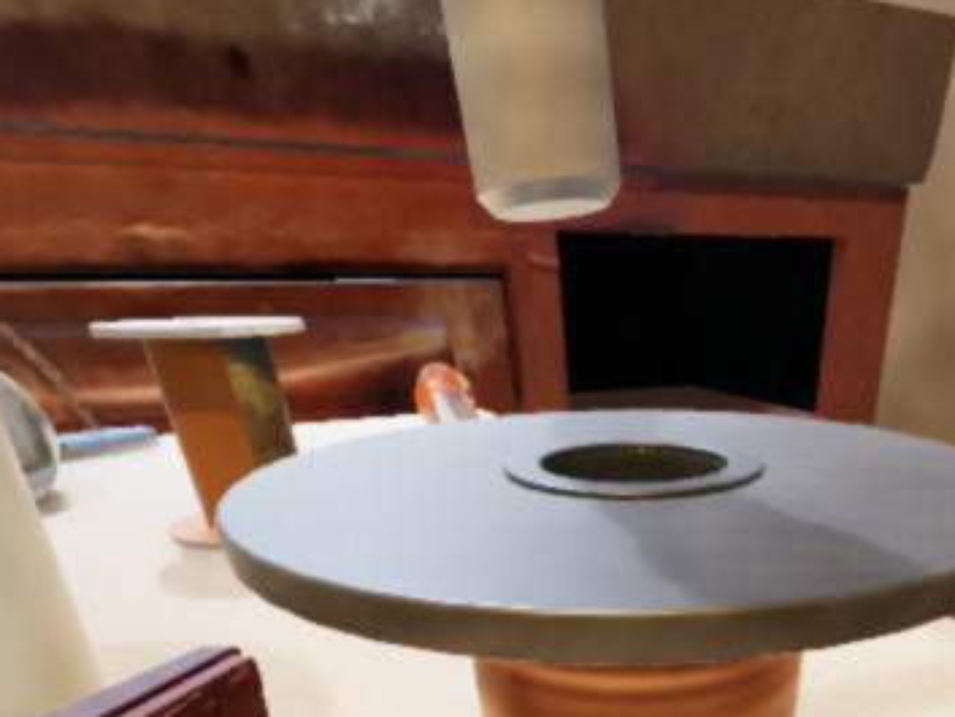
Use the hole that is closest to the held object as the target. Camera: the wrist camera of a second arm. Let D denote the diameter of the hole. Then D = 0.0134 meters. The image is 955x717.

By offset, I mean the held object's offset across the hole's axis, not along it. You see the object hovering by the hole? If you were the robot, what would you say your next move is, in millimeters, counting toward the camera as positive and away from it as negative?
+8 mm

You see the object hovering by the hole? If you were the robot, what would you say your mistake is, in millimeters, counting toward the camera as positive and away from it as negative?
-8 mm

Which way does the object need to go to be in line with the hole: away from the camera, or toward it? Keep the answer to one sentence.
It needs to go toward the camera.

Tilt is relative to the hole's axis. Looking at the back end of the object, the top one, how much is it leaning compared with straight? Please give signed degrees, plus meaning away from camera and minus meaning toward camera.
+4°

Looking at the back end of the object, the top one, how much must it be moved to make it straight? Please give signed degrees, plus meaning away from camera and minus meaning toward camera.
-4°

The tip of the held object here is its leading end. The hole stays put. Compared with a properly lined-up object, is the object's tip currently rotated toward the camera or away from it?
The tip is rotated 4° toward the camera.

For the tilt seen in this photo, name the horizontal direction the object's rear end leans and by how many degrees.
Left, 5°

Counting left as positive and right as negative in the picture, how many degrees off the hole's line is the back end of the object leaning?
5°

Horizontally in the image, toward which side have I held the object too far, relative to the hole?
The left.

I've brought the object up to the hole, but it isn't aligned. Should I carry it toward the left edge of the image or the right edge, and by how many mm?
The right edge, 5 mm

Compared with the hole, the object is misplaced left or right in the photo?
Left
